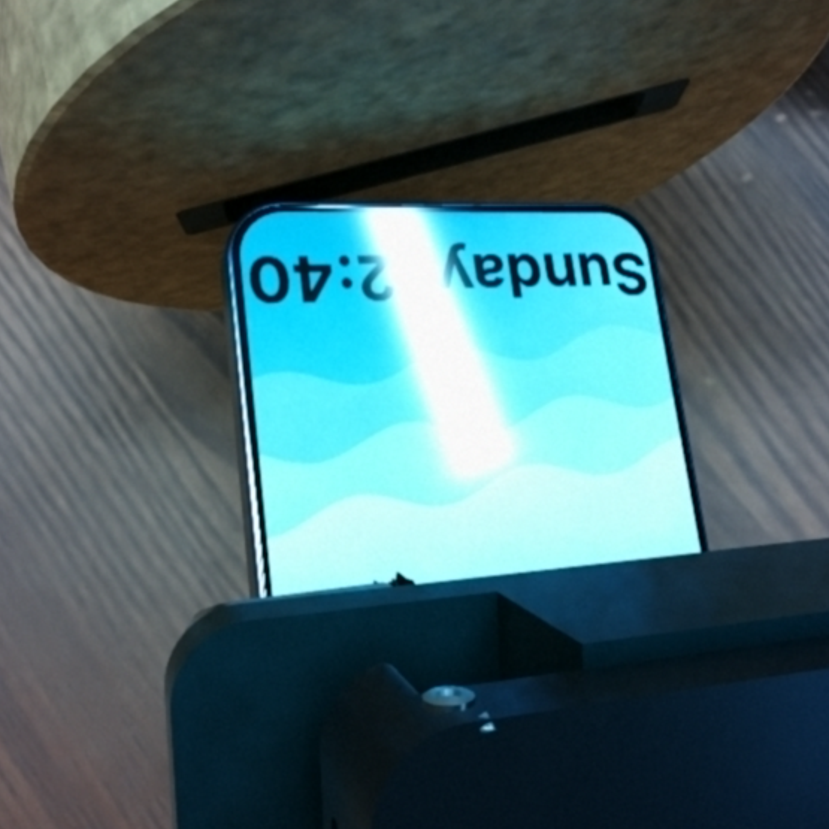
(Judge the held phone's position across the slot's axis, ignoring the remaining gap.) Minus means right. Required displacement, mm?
-1.6 mm

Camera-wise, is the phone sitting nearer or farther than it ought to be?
nearer

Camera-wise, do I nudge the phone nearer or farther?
farther

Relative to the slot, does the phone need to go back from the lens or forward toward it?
Back from the lens, 7.6 mm.

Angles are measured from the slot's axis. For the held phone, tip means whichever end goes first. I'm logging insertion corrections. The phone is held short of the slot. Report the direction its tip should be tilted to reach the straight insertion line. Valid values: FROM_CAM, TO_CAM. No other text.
TO_CAM

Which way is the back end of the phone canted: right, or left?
It's canted left.

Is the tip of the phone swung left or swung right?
It's swung right.

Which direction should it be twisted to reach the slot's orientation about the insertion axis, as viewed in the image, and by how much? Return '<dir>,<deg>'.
counterclockwise,16.9
